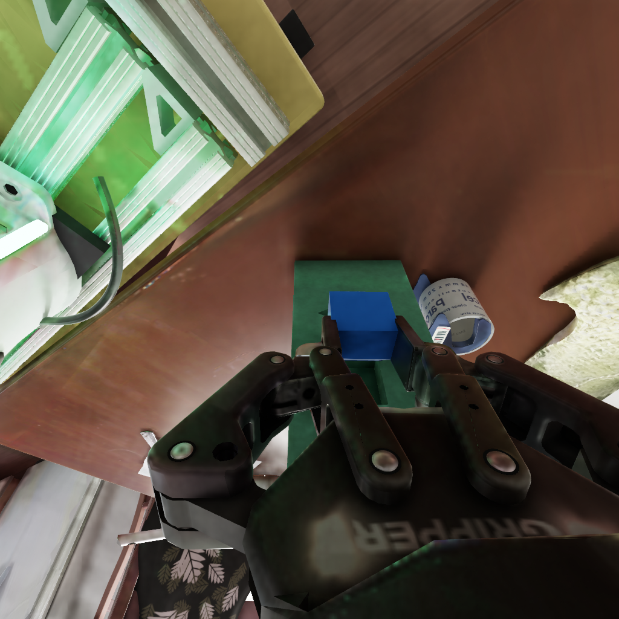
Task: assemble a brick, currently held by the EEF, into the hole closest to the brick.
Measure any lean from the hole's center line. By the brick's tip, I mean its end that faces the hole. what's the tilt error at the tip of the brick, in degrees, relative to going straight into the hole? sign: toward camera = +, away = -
+3°
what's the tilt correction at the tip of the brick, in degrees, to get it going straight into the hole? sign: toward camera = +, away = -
-3°
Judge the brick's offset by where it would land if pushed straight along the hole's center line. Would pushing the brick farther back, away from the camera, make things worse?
Yes
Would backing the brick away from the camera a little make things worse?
Yes
